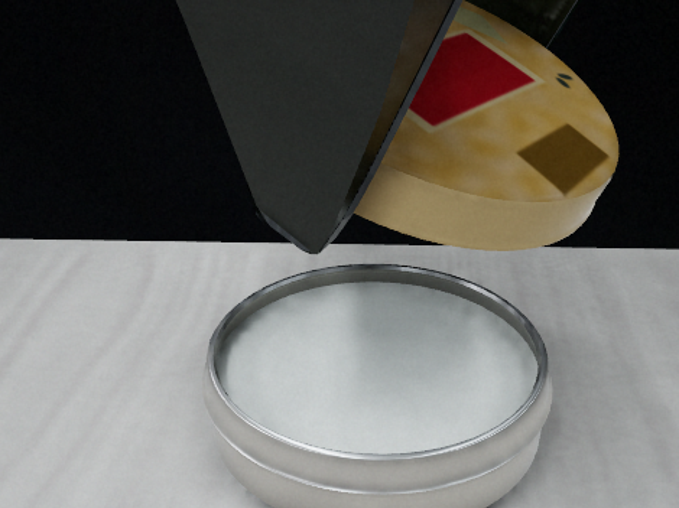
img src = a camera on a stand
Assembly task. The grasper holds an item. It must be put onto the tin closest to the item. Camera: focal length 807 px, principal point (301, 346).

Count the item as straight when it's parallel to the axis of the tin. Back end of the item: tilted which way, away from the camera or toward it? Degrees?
Toward the camera, 10°
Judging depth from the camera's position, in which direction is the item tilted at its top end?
Toward the camera's position
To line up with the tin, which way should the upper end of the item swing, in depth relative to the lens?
Away from the lens
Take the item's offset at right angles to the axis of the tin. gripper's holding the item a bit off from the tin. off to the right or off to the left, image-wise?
to the right
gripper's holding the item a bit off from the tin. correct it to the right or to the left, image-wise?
to the left
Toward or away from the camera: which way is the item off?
Away from the camera
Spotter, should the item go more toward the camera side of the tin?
Yes
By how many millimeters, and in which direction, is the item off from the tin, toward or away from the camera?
9 mm away from the camera
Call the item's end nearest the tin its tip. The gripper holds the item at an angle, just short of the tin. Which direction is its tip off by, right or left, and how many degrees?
Left, 20 degrees
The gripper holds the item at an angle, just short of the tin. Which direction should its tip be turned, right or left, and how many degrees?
Right, 20 degrees
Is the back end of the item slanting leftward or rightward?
It slants rightward.
